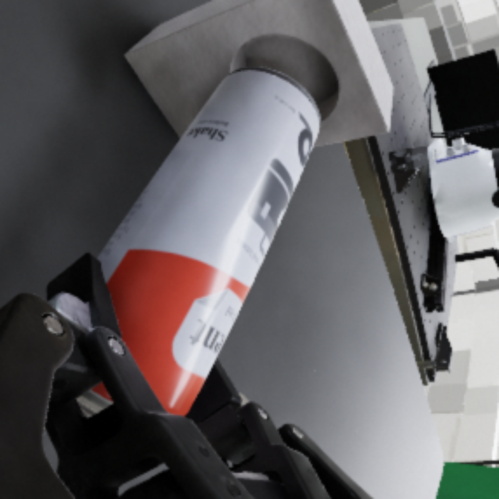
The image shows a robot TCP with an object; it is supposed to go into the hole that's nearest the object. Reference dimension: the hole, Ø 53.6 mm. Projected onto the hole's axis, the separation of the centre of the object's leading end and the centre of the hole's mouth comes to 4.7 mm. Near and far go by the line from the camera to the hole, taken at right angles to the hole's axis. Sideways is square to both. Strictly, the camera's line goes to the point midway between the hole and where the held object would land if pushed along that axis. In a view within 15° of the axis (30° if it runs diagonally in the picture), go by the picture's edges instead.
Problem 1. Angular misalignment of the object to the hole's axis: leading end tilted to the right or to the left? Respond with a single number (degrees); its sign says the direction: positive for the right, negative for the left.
+2

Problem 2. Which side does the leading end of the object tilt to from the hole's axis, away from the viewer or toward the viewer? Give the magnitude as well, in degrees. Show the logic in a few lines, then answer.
Leading end at [269, 108]
50 mm back along its center line: [223, 190]
If it were straight, that would be at [230, 184]
The difference has a component of 10.1 px away from the viewer
At about 1.41 px/mm, that's 10.1 / 1.41 = 7.2 mm
Its back end leans asin(7.2 / 50) = 8° that way, so its leading end points toward the viewer
Answer: Toward, 8°

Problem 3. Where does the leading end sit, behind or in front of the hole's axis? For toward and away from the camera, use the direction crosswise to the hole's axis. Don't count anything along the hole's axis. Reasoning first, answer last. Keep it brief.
Leading end at [269, 108], hole at [282, 85]
Gap along the axis ≈ 4.7 mm
Pushed straight in, it lands at [272, 102]
Its miss has a component of 19.9 px away from the viewer
Scale that way ≈ 1.61 px/mm
Offset = 19.9 / 1.61 = 12.4 mm
Answer: Behind
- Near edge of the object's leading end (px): [286, 74]
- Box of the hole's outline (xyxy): [230, 34, 338, 129]
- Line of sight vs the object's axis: 50°
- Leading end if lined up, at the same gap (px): [279, 90]
